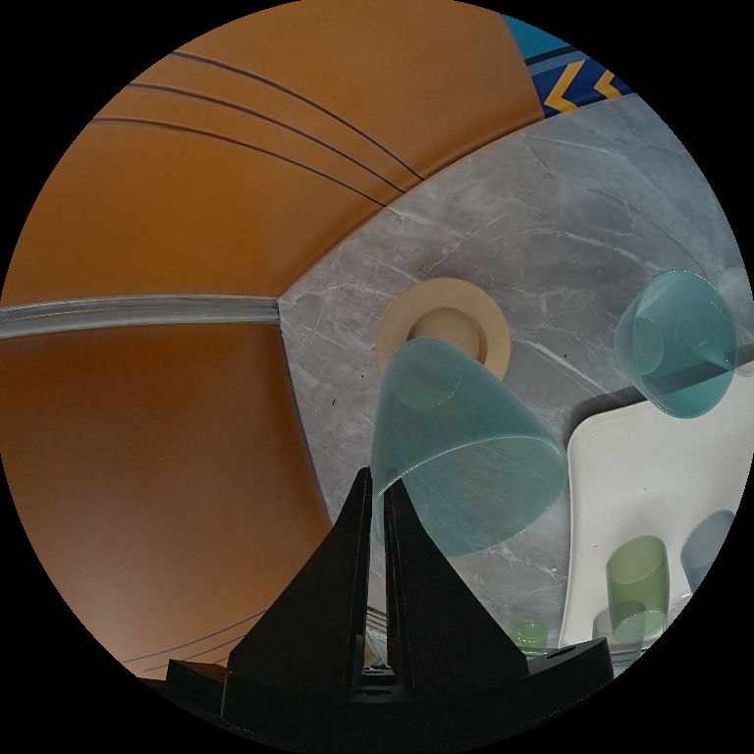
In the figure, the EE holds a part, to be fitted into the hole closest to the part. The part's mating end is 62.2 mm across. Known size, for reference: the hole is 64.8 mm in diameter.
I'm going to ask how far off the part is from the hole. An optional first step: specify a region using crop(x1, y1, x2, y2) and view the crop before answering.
crop(180, 220, 560, 600)
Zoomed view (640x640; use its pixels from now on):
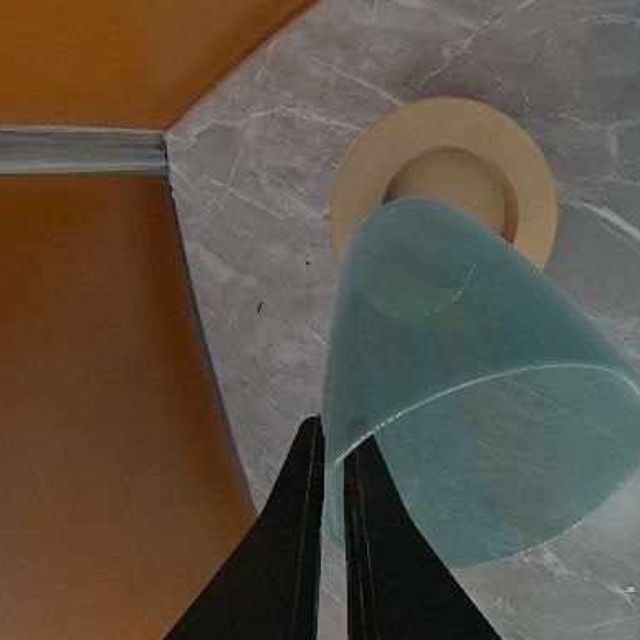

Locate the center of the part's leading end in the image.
(412, 258)

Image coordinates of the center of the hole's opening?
(452, 218)

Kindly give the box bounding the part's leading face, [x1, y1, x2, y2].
[346, 195, 476, 314]

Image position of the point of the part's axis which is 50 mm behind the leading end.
(439, 328)

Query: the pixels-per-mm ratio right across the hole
2.2

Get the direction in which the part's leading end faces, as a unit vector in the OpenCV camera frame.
[-0.02, -0.46, 0.89]

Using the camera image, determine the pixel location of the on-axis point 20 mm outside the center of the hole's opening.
(466, 226)

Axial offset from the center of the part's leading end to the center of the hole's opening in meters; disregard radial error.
0.0100 m

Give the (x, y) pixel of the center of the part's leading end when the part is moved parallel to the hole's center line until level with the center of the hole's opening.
(408, 253)

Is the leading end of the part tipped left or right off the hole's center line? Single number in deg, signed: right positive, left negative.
0

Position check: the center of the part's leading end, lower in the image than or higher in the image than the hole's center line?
Lower

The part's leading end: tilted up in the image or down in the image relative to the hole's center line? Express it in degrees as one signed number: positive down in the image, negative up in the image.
-13

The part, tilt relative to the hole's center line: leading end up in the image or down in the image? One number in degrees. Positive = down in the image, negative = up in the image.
-13
